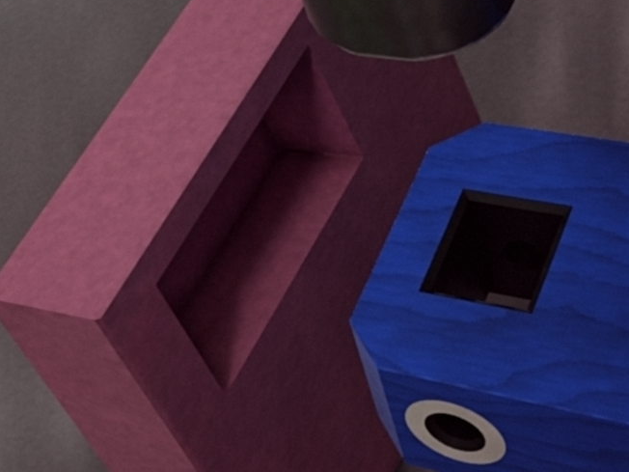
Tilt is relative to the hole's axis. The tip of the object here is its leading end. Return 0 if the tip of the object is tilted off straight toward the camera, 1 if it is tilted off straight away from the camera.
0

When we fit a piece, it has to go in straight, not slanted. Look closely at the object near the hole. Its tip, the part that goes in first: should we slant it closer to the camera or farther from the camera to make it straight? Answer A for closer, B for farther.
B

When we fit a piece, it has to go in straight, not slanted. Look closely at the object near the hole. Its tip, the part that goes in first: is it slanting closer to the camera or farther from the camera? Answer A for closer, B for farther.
A

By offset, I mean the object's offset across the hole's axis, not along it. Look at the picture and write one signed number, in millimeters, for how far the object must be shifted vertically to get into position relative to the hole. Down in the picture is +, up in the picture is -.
-7.8 mm

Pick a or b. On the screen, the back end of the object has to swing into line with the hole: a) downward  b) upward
b

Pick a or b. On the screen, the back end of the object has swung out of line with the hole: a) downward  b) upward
a

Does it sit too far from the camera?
Yes.
